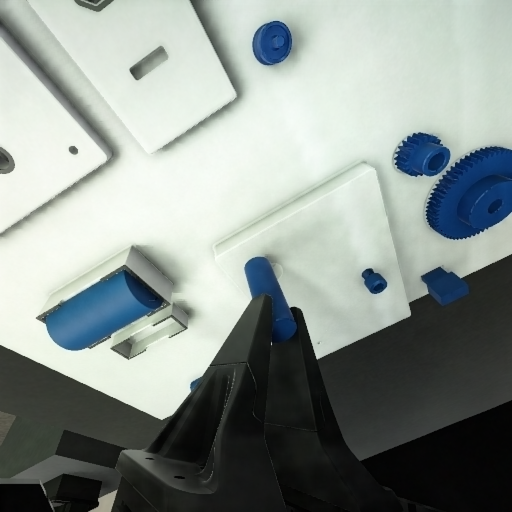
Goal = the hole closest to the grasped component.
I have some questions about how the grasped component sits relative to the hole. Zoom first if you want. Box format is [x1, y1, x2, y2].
[170, 180, 350, 360]
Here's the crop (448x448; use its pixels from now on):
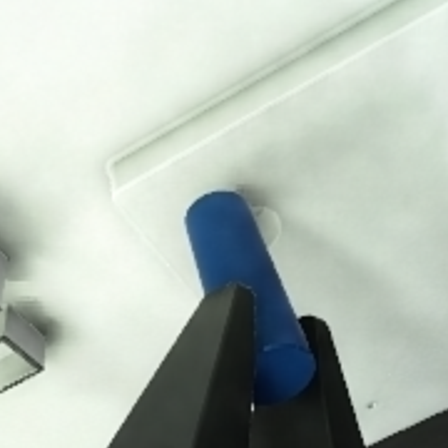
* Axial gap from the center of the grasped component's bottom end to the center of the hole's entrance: 9 mm
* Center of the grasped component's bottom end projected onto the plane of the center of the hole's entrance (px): (211,196)
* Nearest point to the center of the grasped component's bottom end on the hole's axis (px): (256,253)
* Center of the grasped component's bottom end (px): (217,217)
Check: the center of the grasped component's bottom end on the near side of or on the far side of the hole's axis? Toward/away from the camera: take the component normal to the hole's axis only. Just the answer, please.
Near side
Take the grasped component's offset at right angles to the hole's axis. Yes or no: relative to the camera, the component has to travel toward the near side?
No
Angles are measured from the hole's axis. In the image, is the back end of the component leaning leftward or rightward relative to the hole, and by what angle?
Rightward, 1.8°
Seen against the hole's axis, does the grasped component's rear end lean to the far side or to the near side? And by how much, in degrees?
Near side, 0.5°
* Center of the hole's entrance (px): (249,231)
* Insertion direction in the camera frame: [-0.17, -0.57, 0.80]
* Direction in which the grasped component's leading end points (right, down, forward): [-0.20, -0.55, 0.81]
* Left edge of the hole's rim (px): (218,241)
